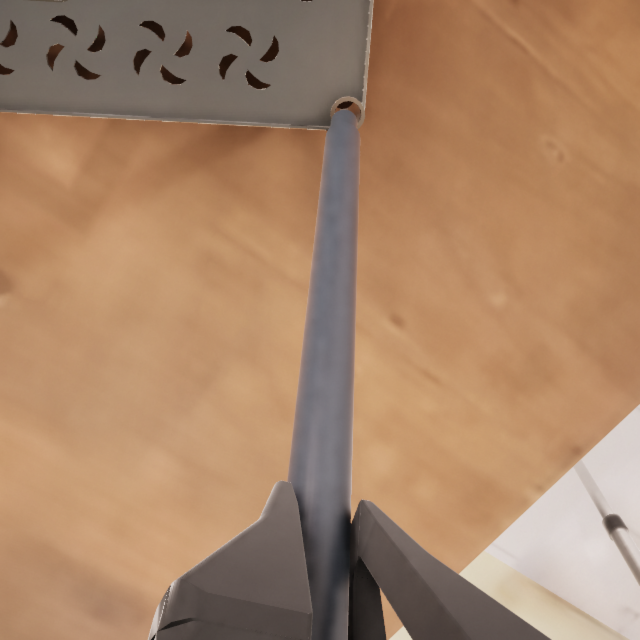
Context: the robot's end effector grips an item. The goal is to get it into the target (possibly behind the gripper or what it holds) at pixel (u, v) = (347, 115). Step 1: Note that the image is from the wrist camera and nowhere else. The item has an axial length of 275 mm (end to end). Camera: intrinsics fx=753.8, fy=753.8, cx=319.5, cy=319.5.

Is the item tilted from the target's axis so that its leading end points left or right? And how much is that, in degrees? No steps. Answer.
3.9 deg right
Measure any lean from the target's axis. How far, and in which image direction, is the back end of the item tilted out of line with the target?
3.9° to the left
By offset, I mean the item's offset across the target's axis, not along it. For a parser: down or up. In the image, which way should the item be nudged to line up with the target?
up
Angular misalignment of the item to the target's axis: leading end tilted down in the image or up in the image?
up
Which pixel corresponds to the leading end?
(344, 122)
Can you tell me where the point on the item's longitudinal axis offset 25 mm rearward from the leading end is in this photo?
(342, 145)
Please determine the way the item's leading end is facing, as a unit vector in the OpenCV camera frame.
[0.05, -0.62, 0.79]
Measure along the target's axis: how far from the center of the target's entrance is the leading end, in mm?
Unclear when looking along the axis: roughly 0 to 13 mm. A side view would settle it.
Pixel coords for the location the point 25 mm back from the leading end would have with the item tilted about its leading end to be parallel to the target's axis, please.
(346, 132)
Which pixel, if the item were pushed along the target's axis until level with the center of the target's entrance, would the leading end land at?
(343, 120)
